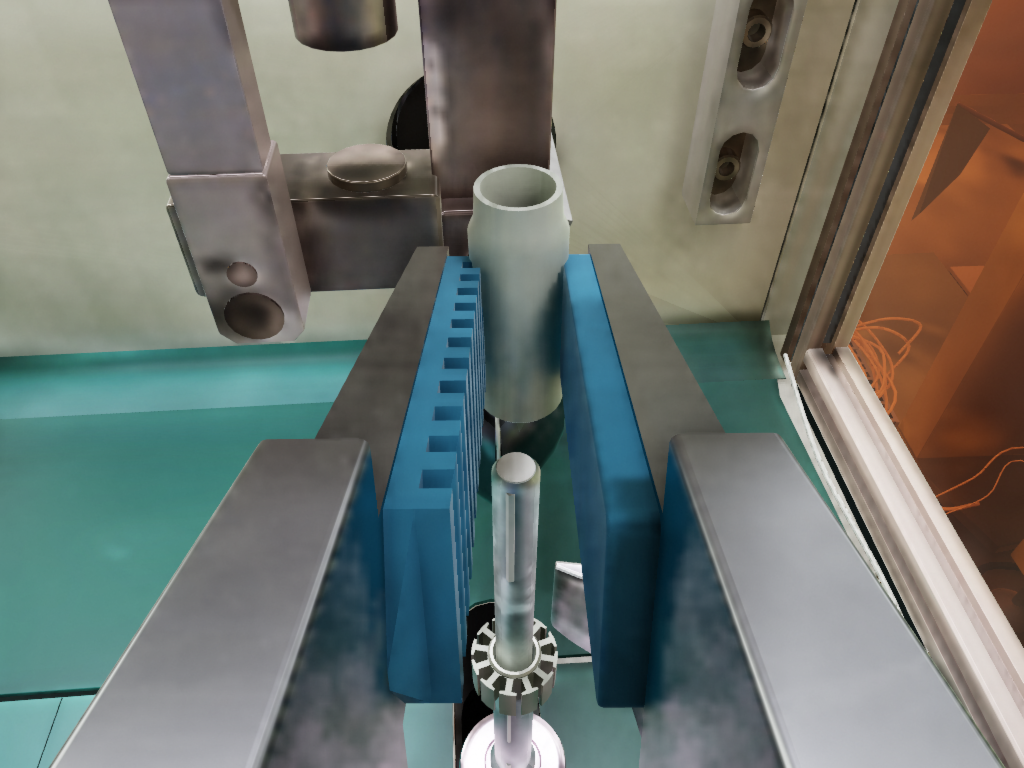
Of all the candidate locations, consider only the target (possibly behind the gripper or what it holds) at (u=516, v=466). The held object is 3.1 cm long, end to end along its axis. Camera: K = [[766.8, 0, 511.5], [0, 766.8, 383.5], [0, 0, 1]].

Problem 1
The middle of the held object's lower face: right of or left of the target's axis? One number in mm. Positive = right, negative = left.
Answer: 0.5

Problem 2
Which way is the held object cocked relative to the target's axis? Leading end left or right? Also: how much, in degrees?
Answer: Right, 1.1 degrees

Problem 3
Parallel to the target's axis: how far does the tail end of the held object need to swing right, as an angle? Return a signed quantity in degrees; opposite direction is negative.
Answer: 1.1

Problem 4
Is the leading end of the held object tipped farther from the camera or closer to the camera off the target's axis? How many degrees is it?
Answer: Farther, 0.3 degrees

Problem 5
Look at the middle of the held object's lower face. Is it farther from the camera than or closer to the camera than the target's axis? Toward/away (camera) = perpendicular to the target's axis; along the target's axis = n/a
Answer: Closer
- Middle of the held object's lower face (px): (520, 394)
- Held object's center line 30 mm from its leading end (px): (517, 190)
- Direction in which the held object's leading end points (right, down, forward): [0.02, 0.71, 0.71]
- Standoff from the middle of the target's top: 17.7 mm
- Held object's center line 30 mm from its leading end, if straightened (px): (523, 190)
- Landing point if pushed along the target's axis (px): (519, 478)
